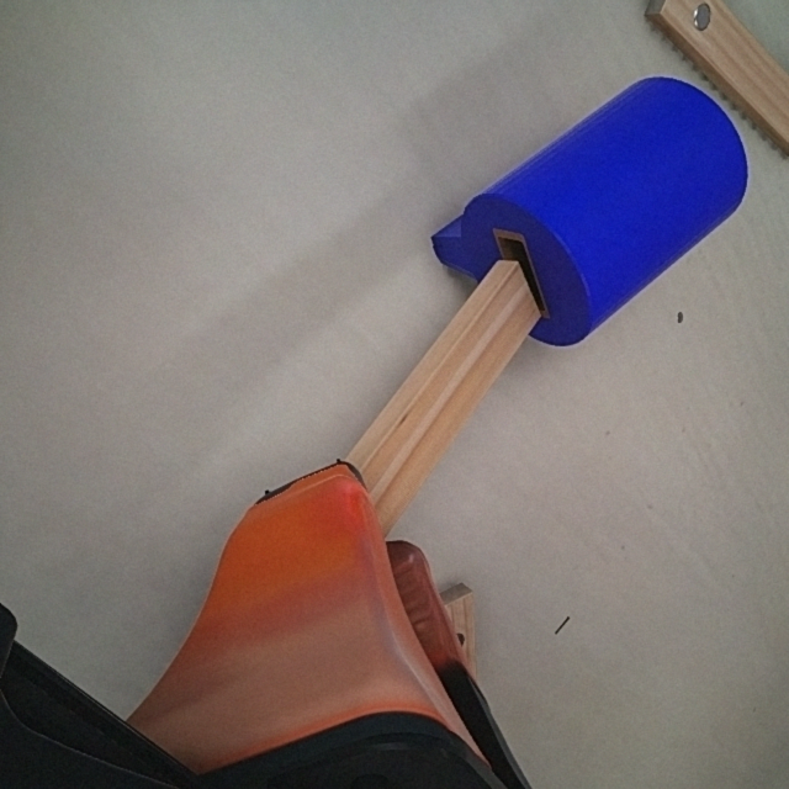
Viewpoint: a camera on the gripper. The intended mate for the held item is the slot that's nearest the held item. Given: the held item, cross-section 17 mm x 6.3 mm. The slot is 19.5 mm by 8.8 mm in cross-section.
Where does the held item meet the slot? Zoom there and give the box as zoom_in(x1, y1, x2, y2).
zoom_in(240, 160, 620, 540)
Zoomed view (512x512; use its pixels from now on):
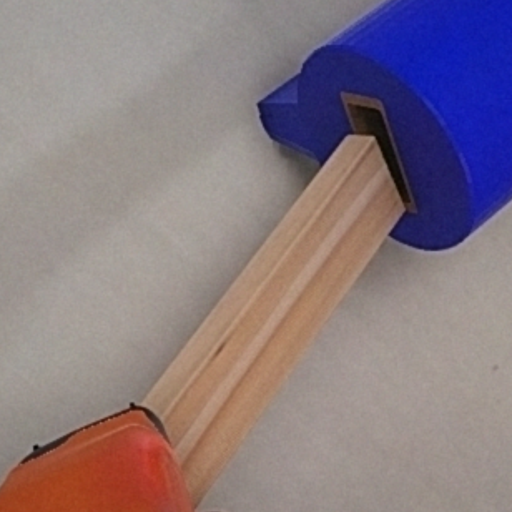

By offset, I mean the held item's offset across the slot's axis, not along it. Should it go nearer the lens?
Yes

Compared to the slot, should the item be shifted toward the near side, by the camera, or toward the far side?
Toward the near side, 1.6 mm.

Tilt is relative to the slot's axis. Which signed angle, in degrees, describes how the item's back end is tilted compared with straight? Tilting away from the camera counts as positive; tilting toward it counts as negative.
-8°

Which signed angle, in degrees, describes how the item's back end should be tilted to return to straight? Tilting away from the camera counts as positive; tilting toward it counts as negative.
+8°

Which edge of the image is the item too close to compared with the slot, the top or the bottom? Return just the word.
bottom

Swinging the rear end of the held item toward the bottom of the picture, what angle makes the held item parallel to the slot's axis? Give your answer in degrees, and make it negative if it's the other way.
-13

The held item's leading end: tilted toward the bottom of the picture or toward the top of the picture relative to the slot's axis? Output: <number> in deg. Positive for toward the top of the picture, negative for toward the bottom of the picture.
+13

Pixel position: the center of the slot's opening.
(379, 153)

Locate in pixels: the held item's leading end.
(377, 172)

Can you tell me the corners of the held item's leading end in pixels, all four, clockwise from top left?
(346, 134), (375, 135), (407, 209), (378, 206)

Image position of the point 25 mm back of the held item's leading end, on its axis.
(305, 270)

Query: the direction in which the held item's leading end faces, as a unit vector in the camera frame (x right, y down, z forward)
[0.55, -0.72, 0.43]

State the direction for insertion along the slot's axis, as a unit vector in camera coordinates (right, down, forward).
[0.75, -0.59, 0.31]

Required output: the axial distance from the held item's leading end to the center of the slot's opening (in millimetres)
1.6

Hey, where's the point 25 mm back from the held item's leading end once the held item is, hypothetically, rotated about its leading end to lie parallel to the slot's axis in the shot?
(274, 252)

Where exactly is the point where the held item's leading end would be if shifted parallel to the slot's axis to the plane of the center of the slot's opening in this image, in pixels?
(383, 167)
